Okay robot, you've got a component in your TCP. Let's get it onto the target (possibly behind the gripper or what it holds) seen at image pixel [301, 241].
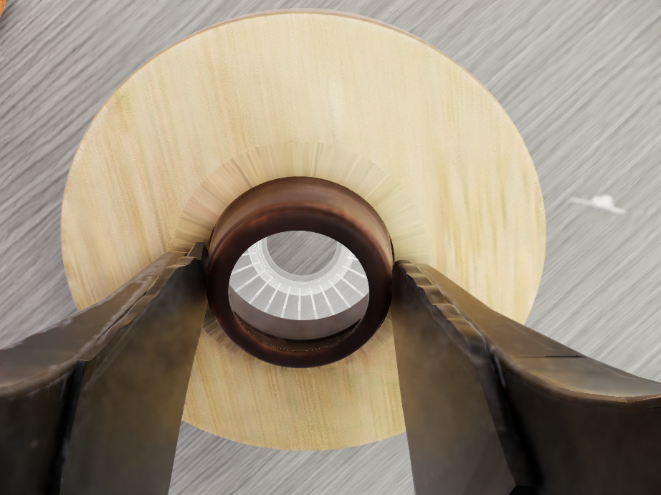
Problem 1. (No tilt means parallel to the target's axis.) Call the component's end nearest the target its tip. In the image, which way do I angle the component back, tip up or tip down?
Tip down
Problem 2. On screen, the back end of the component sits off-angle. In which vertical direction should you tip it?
Up
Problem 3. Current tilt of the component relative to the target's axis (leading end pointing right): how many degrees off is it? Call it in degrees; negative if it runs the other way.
+0.8
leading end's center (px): x=301, y=244
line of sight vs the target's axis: 2.4 deg
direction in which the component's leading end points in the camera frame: [0.03, -0.39, 0.92]
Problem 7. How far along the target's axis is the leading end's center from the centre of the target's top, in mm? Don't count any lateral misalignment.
Hard to tell from nearly end-on: roughly 17 to 37 mm. A look from the side would help.
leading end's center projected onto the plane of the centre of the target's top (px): x=302, y=241
